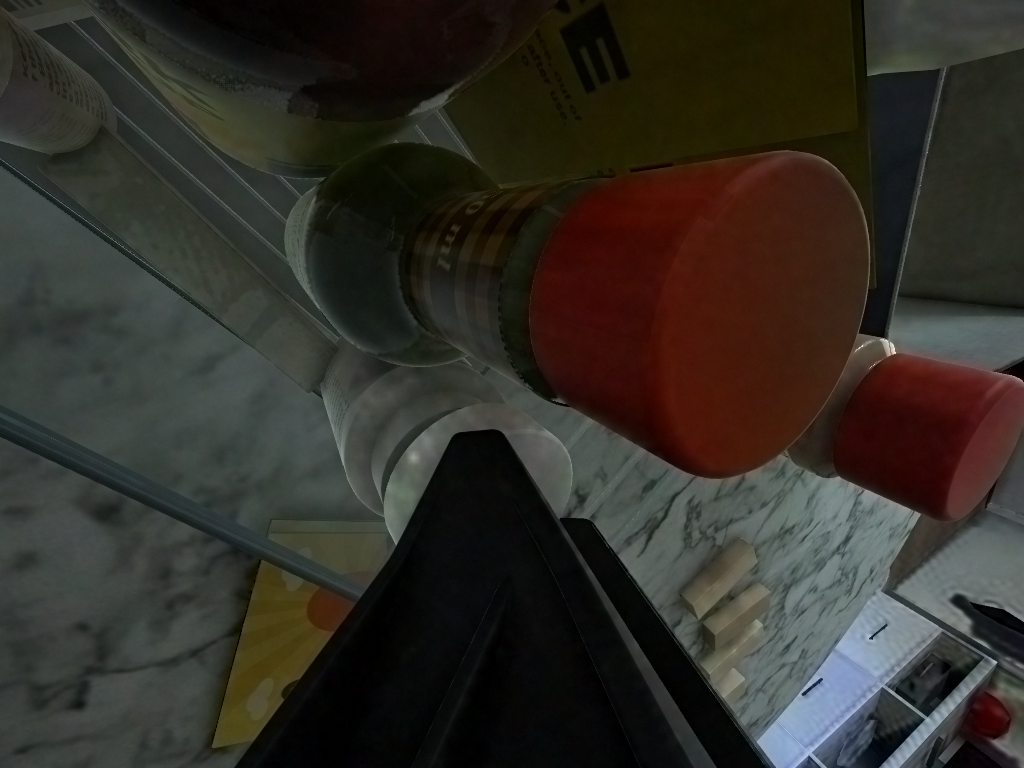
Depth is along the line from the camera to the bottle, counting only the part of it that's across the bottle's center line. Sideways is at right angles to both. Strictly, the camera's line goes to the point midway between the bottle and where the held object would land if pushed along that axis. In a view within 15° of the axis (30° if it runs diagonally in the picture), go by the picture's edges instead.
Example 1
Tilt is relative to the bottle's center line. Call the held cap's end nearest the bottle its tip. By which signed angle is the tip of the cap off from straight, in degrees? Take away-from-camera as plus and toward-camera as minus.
-9°
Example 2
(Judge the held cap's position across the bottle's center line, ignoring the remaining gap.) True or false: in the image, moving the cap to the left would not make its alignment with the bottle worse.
True
